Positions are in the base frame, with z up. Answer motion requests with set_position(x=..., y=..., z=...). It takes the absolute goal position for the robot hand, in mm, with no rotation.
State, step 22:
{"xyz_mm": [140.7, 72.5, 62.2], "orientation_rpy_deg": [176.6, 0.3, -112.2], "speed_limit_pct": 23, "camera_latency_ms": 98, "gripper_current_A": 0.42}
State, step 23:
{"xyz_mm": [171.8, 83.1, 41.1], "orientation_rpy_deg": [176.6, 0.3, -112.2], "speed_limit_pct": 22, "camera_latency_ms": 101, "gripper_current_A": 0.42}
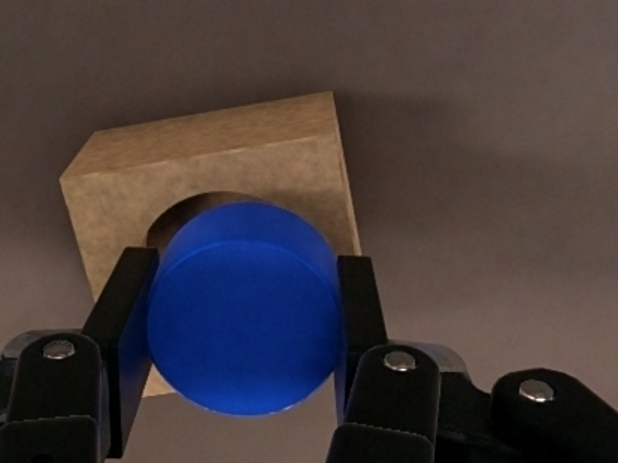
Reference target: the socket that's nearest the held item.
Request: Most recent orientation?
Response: [176.6, 0.3, -112.2]
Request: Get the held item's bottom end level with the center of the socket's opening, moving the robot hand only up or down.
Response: set_position(x=171.8, y=83.1, z=32.5)
